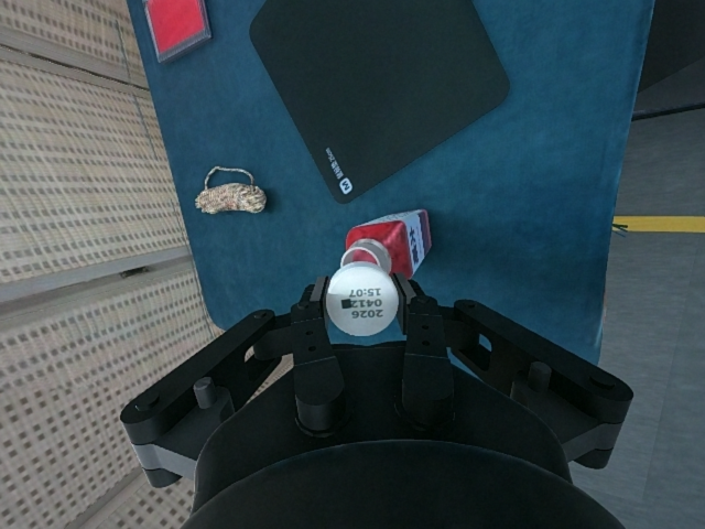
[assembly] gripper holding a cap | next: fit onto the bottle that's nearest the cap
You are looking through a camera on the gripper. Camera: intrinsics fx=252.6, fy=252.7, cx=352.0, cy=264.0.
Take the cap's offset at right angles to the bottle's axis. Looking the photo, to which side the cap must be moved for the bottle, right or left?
Left
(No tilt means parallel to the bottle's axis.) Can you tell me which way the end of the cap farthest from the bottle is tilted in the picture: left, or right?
Right
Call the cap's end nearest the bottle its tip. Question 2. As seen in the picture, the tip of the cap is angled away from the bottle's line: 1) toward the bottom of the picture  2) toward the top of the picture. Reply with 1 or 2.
1
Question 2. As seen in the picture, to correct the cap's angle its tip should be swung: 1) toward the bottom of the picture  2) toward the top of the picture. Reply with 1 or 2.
2
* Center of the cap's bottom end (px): (361, 293)
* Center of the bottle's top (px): (360, 268)
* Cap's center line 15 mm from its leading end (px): (362, 301)
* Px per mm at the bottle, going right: 1.2
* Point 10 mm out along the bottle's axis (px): (354, 272)
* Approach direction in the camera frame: [0.41, -0.27, 0.87]
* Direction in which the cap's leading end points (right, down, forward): [0.00, -0.17, 0.99]
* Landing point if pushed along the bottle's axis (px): (382, 272)
